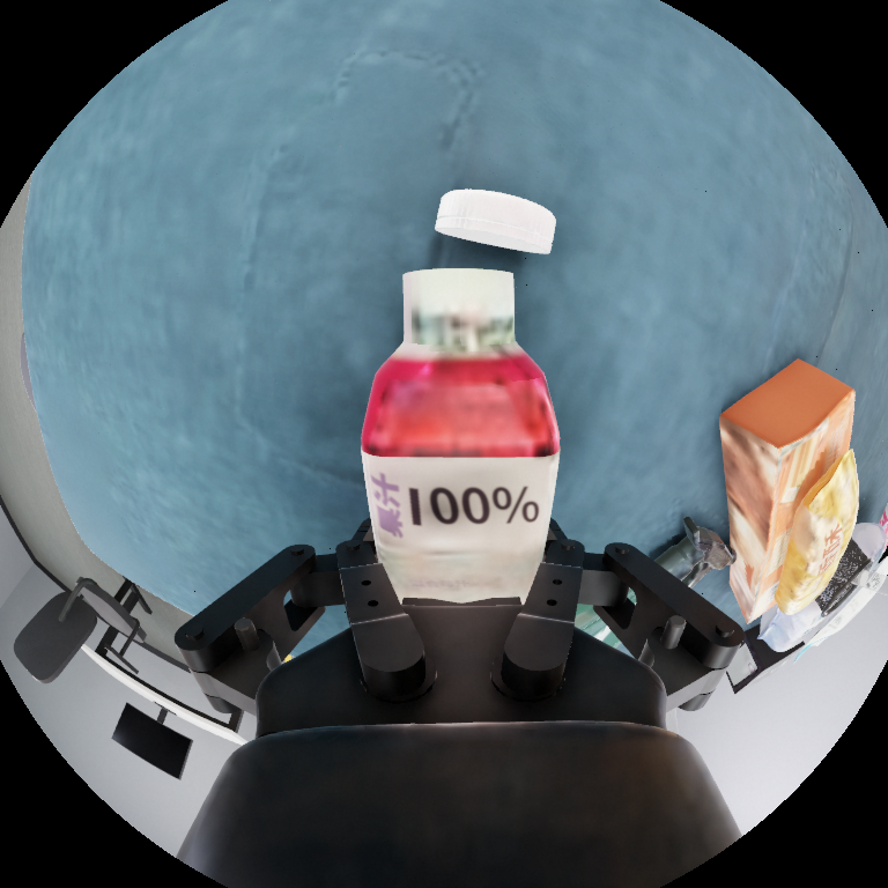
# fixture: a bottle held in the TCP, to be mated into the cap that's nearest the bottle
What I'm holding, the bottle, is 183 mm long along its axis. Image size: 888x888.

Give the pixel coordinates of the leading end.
(458, 272)
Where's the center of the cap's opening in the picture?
(492, 239)
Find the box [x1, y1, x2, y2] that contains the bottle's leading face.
[403, 268, 513, 276]
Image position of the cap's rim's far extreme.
(490, 243)
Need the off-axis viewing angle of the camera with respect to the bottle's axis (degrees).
86
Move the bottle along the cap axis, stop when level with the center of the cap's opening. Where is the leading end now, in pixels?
(466, 229)
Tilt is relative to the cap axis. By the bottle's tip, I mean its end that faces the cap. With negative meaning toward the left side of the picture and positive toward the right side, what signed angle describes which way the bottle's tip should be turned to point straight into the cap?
+12°
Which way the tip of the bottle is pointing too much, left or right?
It points too much to the left.
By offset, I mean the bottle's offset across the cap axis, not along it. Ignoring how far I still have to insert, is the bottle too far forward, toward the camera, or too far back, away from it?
It's too far forward.
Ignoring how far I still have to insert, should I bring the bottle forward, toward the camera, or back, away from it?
I should bring it back.
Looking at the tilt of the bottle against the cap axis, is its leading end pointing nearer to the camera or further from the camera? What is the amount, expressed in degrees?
4 deg further
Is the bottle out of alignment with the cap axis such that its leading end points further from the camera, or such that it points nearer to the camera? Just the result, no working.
Further
